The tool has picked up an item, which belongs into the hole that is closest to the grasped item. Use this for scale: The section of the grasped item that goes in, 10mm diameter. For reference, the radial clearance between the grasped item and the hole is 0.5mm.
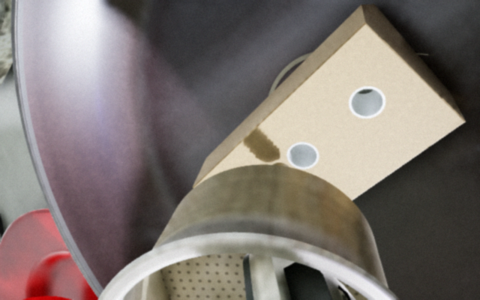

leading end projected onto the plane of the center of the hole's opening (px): (281, 165)
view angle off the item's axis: 26°

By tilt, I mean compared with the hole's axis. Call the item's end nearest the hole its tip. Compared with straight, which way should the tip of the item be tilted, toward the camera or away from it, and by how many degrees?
Toward the camera, 10°

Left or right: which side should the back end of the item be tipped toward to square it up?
Left

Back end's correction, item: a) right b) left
b
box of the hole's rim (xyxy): [289, 144, 316, 167]
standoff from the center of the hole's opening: 6.2 mm
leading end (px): (279, 173)
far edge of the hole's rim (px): (300, 167)
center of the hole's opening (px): (302, 155)
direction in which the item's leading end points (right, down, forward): [0.14, -0.38, 0.91]
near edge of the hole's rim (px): (304, 144)
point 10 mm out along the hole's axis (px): (301, 169)
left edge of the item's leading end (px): (267, 172)

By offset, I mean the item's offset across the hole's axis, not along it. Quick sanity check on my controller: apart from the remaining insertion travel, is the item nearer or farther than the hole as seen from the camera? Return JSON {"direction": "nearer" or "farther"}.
{"direction": "farther"}

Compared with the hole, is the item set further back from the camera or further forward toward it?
Further back
